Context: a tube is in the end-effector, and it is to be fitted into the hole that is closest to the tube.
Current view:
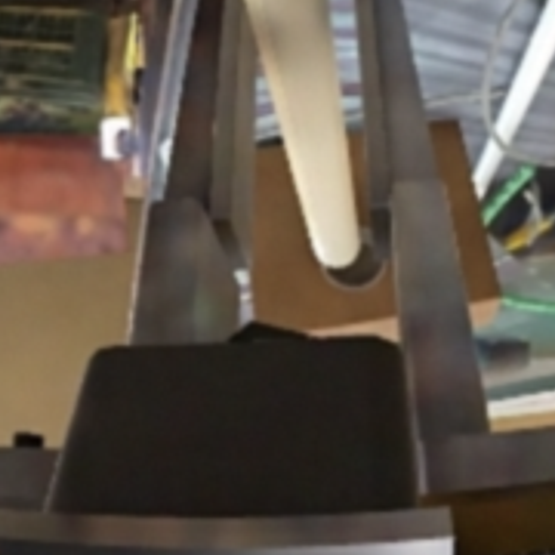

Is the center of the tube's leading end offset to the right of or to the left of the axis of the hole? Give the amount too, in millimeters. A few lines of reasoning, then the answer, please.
Leading end at (337, 246), hole at (353, 257)
Gap along the axis ≈ 2.3 mm
Pushed straight in, it lands at (337, 249)
Its miss has a component of 14.4 px left
Scale that way ≈ 3.02 px/mm
Offset = 14.4 / 3.02 = 4.8 mm
Answer: 4.8 mm left
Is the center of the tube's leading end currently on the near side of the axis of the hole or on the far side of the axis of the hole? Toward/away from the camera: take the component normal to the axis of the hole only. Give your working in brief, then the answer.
Leading end at (337, 246), hole at (353, 257)
Gap along the axis ≈ 2.3 mm
Pushed straight in, it lands at (337, 249)
Its miss has a component of 10.9 px to the far side
Scale that way ≈ 2.83 px/mm
Offset = 10.9 / 2.83 = 3.9 mm
Answer: Far side
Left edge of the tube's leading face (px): (314, 250)
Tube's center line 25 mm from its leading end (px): (331, 217)
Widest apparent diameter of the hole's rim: 63 px
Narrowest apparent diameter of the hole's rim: 58 px
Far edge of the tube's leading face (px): (333, 225)
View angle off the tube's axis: 21°
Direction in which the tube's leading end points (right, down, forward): [0.05, 0.45, 0.89]
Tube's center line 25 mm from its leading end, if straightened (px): (331, 217)
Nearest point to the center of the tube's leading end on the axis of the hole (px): (353, 255)
